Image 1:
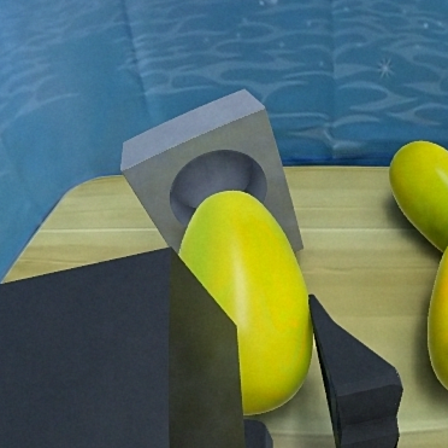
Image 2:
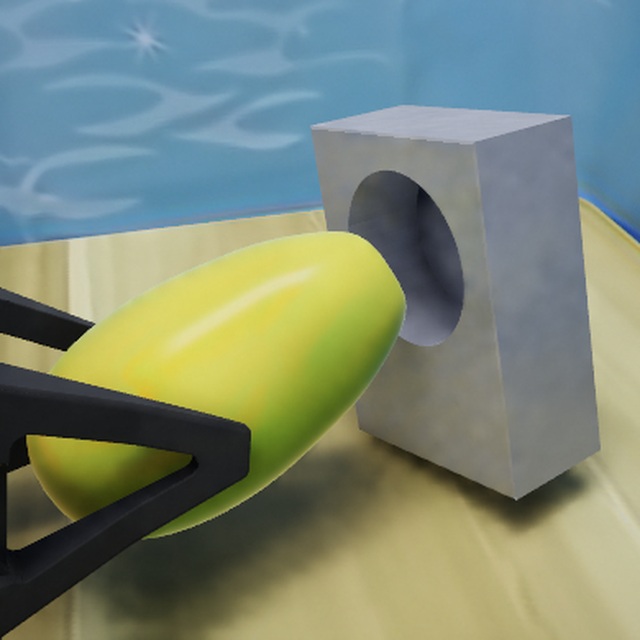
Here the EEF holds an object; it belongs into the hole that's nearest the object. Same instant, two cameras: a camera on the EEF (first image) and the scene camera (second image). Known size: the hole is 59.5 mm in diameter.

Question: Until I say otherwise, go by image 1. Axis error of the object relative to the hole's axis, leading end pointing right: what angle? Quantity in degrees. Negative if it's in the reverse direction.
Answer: 13

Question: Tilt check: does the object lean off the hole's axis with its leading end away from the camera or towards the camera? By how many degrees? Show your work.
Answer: If it were straight, the object would be seen about 36° from end-on
It's seen about 57° from end-on
Its rear end leans 57 - 36 = 21° away from the camera, so its leading end points towards the camera
Answer: 21° towards

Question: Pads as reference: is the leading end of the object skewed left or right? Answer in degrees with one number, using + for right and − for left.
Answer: 0
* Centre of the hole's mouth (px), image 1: (219,195)
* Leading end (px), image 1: (227,203)
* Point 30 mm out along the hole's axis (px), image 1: (231,225)
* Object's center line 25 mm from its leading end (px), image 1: (232,242)
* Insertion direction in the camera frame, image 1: [-0.22, -0.62, 0.75]
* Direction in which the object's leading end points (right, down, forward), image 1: [-0.10, -0.88, 0.46]
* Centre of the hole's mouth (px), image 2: (402,259)
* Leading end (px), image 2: (383,271)
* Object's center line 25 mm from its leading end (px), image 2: (316,315)
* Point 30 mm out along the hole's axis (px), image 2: (324,286)
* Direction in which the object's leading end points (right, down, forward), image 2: [0.78, -0.53, 0.34]
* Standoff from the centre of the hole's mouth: 10.0 mm
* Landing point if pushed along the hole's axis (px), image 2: (408,262)
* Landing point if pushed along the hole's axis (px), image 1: (224,194)

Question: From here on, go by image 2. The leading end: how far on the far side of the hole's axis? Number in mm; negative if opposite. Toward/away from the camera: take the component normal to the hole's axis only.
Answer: -2.4

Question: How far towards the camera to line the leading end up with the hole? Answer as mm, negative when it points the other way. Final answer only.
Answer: -2.4
